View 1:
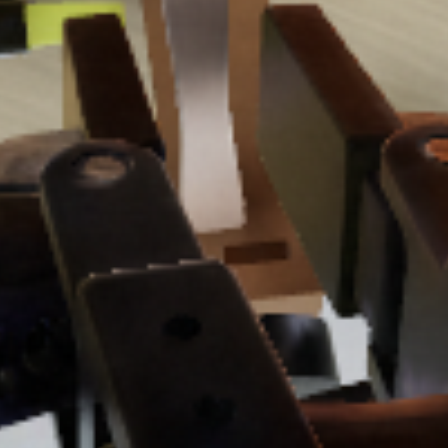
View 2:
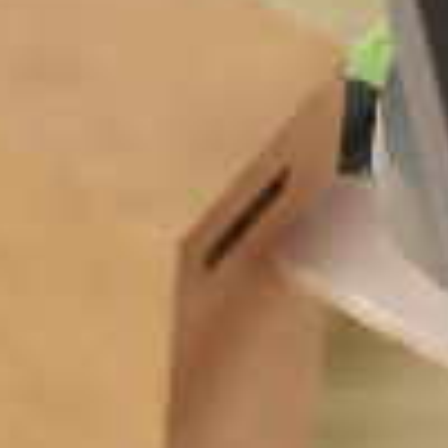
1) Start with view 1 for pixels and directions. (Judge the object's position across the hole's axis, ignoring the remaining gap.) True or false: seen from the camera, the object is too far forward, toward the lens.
False
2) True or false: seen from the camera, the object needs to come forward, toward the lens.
True
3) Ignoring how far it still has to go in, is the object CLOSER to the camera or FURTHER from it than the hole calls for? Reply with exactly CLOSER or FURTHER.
FURTHER
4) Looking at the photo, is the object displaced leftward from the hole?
Yes
